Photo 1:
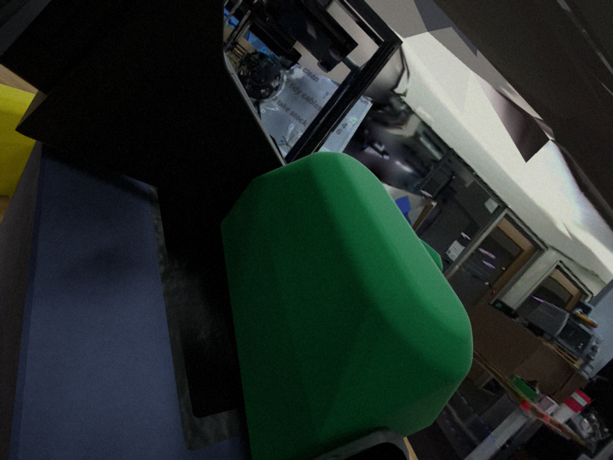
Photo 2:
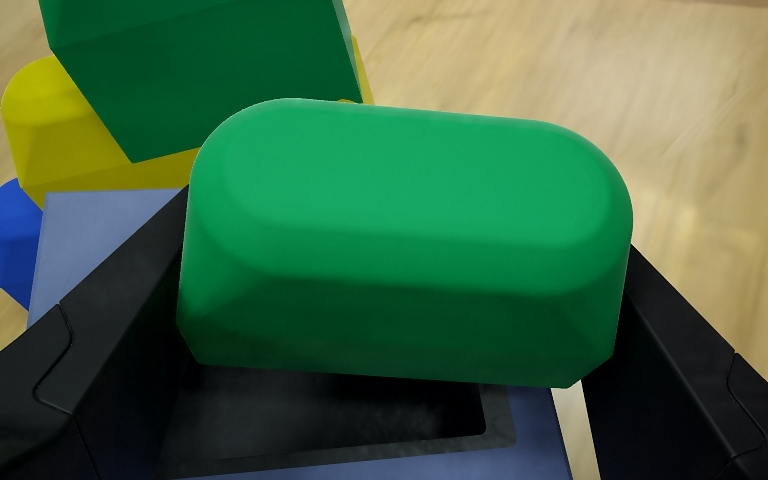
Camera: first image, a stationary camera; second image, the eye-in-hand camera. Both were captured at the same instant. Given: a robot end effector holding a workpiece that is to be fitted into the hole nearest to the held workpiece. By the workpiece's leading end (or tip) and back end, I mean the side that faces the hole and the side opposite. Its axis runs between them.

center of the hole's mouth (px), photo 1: (225, 283)
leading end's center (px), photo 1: (285, 323)
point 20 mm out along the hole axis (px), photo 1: (268, 243)
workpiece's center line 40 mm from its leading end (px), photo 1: (394, 224)
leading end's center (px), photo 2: (390, 289)
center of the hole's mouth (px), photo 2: (296, 359)
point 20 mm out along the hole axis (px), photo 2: (298, 312)
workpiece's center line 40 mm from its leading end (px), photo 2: (421, 174)
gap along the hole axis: 0.0091 m
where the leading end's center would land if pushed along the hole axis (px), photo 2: (384, 311)
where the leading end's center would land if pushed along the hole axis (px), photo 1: (264, 338)

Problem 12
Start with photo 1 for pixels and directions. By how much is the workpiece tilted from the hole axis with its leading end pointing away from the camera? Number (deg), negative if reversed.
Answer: 3

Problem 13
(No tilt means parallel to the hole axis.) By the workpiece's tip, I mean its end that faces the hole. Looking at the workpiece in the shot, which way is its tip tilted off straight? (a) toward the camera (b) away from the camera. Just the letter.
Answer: b

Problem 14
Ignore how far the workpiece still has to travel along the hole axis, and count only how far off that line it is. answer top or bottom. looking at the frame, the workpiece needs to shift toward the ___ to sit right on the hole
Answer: top

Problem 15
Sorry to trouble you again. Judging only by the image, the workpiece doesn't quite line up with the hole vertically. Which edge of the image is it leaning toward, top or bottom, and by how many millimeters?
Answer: Bottom, 19.0 mm

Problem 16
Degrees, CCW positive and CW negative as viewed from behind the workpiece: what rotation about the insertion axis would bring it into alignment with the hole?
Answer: 9°

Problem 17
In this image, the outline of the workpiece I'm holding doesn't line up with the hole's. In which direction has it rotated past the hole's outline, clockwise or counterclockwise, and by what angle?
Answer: Clockwise, 9°.

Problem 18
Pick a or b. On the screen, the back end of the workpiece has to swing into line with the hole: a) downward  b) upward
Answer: a
